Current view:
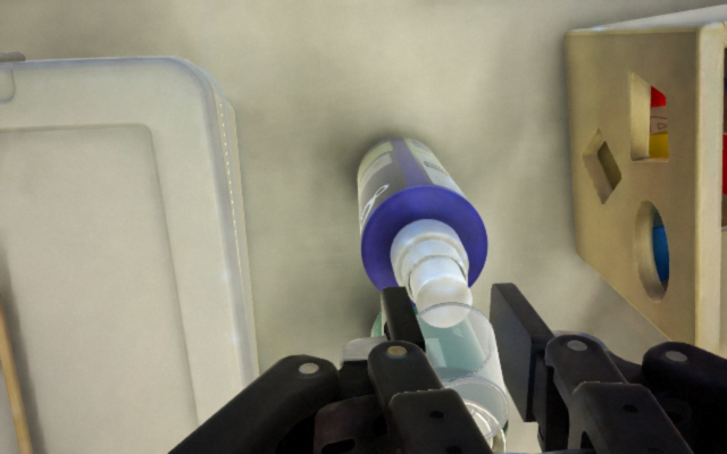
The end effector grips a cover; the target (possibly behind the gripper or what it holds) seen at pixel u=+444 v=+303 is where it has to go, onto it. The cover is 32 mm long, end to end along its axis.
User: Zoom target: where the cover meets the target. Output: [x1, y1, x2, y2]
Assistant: [350, 220, 570, 440]
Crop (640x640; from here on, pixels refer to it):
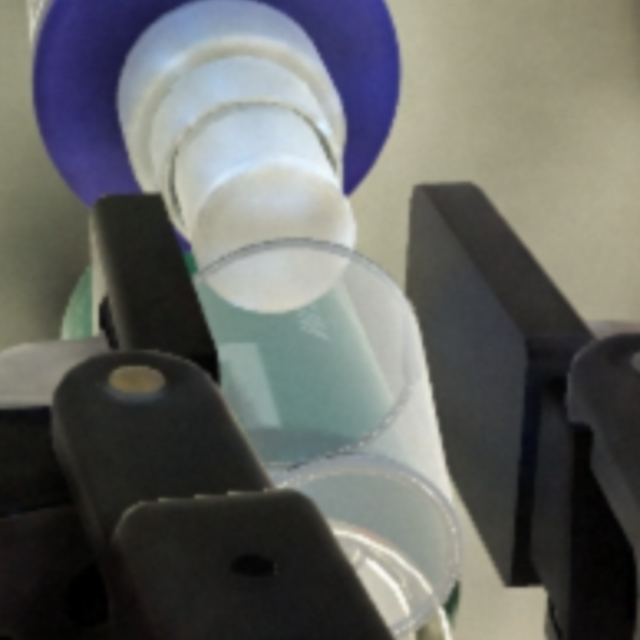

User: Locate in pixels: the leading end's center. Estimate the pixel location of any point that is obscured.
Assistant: (286, 355)

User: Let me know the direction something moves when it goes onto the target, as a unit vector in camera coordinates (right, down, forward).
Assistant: [-0.02, -0.29, 0.96]

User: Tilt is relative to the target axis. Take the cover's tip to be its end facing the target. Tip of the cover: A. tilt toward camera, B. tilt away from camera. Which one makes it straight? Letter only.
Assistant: B

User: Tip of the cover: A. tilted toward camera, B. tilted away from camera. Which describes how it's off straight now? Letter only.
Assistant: A

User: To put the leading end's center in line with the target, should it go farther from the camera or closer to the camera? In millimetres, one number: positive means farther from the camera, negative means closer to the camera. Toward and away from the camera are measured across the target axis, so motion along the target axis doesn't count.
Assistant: -2.3

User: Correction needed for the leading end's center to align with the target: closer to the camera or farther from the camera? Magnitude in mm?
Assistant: Closer, 2.3 mm

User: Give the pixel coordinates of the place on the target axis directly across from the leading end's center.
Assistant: (306, 326)

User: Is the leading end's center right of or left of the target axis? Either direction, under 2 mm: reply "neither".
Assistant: Left

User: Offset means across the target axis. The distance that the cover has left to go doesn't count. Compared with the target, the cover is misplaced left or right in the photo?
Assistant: Left

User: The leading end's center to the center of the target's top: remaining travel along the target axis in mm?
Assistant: 20.1 mm

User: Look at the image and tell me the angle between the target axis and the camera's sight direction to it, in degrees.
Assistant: 26 degrees

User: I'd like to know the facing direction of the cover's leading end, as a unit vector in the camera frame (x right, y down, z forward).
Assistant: [-0.02, -0.34, 0.94]

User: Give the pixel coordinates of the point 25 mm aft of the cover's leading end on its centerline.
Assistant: (332, 511)

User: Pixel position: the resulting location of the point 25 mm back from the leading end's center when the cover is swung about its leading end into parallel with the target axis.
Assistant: (333, 497)

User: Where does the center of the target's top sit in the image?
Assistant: (275, 241)

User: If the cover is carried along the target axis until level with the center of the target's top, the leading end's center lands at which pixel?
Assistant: (257, 267)

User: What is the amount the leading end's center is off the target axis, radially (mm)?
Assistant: 3.5 mm
